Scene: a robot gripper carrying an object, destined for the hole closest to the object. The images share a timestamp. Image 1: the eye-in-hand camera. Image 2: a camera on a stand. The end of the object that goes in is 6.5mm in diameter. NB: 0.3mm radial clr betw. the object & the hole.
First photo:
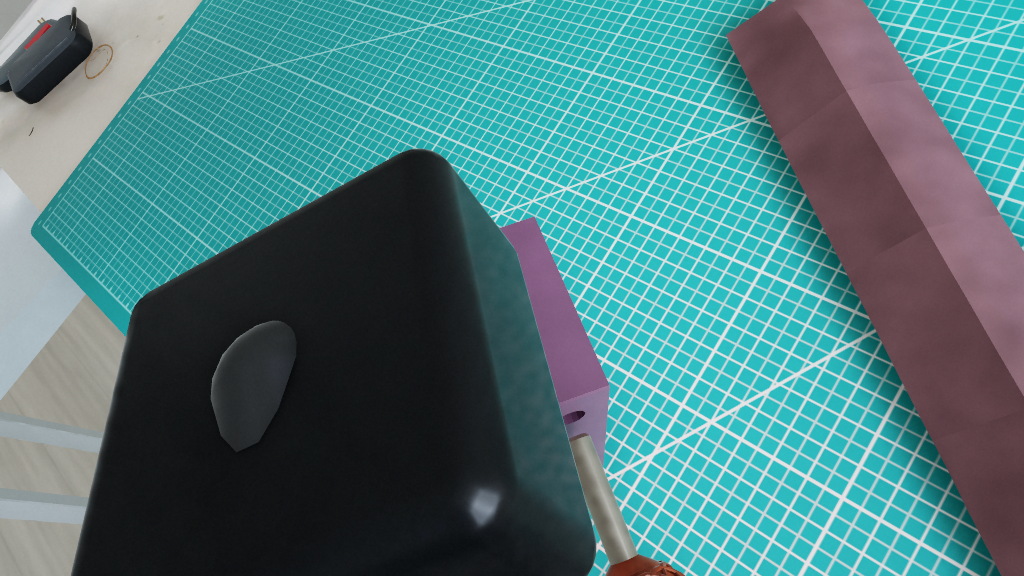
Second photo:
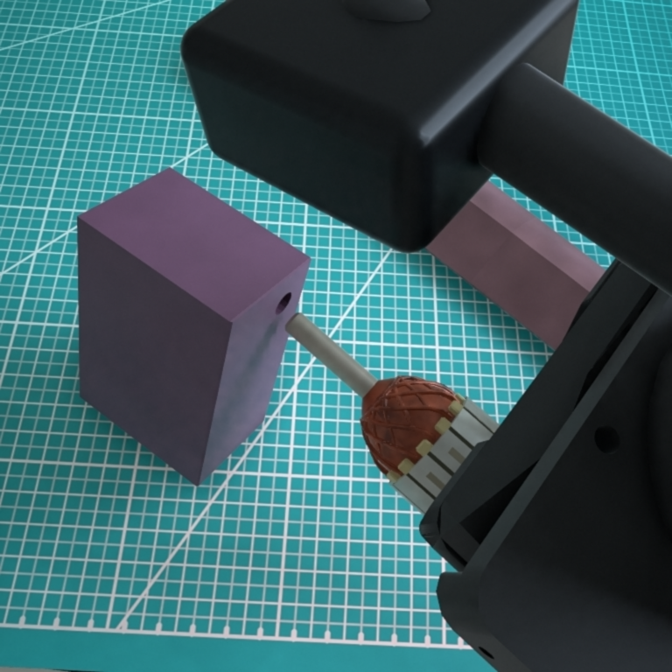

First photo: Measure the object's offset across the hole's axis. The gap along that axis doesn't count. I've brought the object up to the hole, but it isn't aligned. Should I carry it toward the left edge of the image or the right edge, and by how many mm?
The right edge, 1 mm
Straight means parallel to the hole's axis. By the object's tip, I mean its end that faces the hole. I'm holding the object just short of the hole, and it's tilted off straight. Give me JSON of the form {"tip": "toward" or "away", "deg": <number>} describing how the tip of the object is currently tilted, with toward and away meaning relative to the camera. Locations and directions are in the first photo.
{"tip": "toward", "deg": 13}
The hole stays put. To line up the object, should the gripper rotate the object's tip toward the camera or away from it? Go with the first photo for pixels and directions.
Rotate the tip 13° away from the camera.
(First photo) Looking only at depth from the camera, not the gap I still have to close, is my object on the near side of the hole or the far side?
It's on the far side.
